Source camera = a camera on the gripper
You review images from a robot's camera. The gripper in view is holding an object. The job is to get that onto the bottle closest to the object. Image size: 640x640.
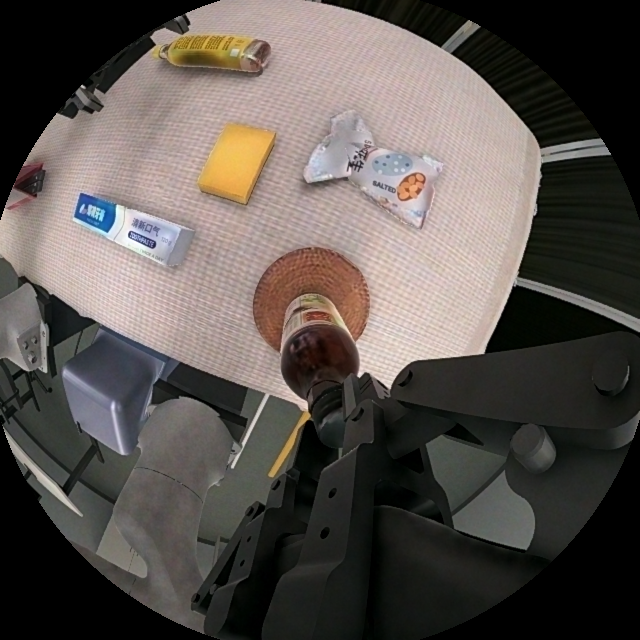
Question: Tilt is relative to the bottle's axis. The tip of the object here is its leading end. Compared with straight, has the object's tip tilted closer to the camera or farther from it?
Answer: Closer to the camera.
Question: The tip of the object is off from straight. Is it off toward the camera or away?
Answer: toward
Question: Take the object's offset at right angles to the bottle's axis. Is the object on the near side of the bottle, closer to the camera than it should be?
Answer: Yes
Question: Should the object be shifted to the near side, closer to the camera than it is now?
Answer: No
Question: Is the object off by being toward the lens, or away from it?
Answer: Toward the lens, 6.6 mm.
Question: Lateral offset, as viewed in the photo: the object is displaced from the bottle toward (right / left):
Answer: Right
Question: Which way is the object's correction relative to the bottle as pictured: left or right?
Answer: Left
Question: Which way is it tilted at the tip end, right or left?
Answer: left
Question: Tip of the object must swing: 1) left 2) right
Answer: 2
